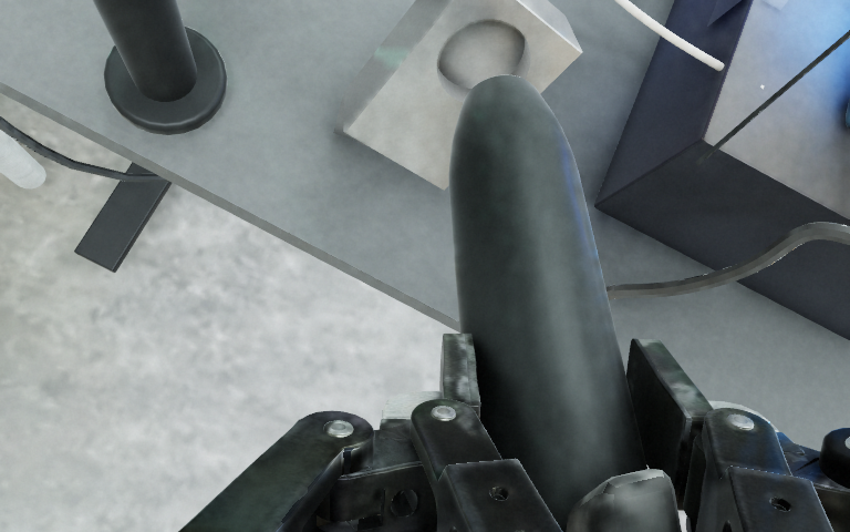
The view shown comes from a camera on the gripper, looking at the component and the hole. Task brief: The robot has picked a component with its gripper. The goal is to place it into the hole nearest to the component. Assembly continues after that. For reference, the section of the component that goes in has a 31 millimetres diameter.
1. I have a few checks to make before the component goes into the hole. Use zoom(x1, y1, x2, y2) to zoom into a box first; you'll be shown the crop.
zoom(200, 0, 700, 500)
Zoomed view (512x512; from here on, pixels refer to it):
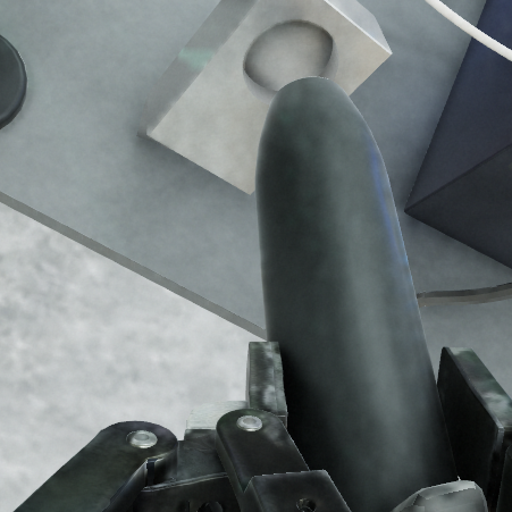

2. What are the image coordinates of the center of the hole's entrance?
(290, 65)

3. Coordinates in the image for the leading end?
(307, 104)

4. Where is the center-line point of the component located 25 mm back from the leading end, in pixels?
(316, 162)

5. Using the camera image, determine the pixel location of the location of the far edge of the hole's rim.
(301, 105)

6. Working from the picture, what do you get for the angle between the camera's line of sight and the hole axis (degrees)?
30.9

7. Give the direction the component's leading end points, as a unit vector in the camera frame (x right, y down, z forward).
[-0.05, -0.83, 0.56]

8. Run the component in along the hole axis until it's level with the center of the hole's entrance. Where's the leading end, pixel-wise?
(296, 64)

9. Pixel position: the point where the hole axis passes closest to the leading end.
(301, 106)

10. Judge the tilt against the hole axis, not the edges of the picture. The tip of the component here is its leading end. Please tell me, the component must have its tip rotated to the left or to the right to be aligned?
To the left.

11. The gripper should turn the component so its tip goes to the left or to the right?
So the tip goes to the left.

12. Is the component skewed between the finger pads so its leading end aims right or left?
Left

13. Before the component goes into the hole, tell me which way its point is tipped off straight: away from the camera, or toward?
Toward

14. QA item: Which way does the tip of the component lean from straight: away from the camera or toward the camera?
The tip leans 9.1° toward the camera.
